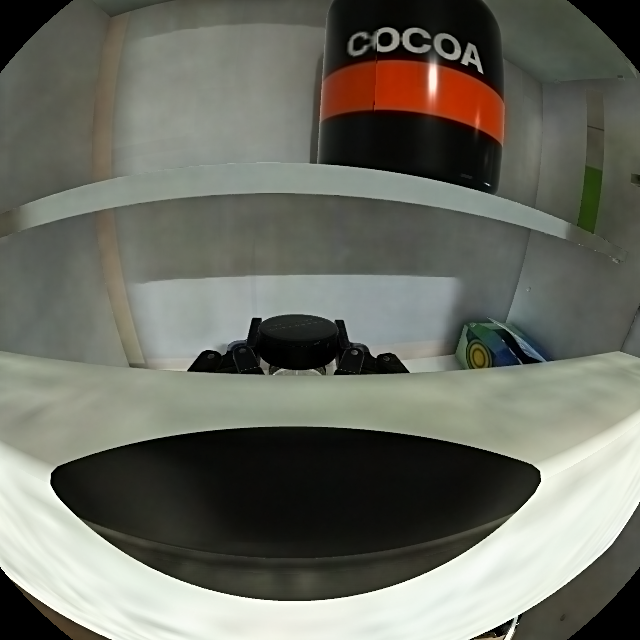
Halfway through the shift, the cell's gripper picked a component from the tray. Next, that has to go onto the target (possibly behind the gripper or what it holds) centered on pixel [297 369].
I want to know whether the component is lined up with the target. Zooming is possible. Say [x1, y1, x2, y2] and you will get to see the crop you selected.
[210, 290, 360, 440]
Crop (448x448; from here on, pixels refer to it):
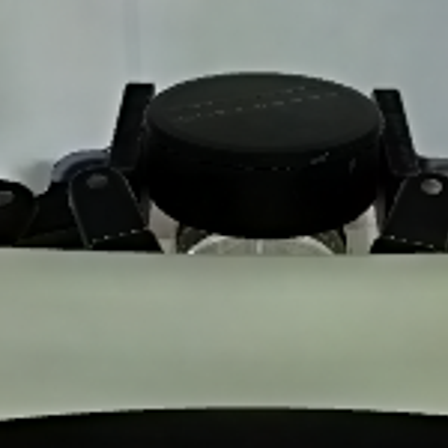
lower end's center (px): [262, 184]
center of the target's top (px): [261, 237]
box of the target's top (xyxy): [170, 185, 352, 298]
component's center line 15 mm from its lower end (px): [263, 124]
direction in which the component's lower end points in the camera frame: [-0.05, 0.95, 0.32]
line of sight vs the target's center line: 52°
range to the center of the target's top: 22.4 cm
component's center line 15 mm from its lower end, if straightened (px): [263, 129]
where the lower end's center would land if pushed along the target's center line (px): [261, 270]
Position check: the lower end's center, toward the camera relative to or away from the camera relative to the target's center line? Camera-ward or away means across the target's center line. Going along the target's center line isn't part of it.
toward
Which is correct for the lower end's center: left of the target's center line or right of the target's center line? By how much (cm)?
right, 0.01 cm
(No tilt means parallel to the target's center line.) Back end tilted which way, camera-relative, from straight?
Away from the camera.
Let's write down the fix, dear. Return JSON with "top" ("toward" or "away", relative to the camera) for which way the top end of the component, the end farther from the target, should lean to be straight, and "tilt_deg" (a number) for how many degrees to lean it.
{"top": "toward", "tilt_deg": 9}
